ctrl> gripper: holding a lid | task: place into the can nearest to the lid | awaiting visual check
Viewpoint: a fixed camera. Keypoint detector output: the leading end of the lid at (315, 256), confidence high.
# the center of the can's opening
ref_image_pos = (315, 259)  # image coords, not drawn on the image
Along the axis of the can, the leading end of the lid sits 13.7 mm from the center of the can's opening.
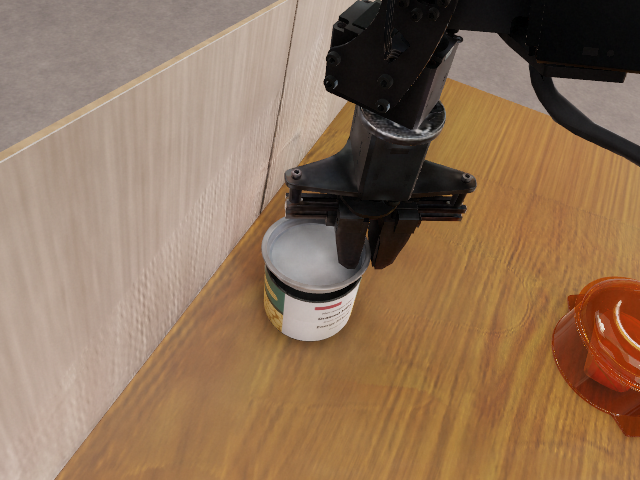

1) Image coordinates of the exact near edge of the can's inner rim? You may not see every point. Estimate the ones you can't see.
(308, 300)
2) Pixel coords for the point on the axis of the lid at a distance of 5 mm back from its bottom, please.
(316, 251)
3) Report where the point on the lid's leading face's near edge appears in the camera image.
(309, 293)
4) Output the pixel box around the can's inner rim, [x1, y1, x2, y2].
[267, 222, 362, 300]
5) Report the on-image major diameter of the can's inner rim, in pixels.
96 px
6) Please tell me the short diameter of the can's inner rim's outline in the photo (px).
78 px
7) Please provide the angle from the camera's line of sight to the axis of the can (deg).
35°
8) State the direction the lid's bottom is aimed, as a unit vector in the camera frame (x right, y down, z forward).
[-0.08, 0.71, 0.70]
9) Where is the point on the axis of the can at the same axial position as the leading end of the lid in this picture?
(317, 247)
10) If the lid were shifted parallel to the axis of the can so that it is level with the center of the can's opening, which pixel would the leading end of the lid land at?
(313, 268)
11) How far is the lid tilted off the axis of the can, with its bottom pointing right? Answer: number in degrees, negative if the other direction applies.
2
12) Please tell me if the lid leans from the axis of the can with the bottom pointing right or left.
Right
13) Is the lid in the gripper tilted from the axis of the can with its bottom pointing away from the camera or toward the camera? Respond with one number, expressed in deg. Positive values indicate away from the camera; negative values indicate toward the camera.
-8
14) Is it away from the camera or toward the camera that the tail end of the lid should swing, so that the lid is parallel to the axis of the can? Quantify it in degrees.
Toward, 8°
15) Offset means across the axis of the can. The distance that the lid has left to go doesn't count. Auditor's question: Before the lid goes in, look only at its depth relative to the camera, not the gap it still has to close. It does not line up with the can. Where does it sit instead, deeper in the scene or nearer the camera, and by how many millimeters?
Nearer the camera, 7 mm
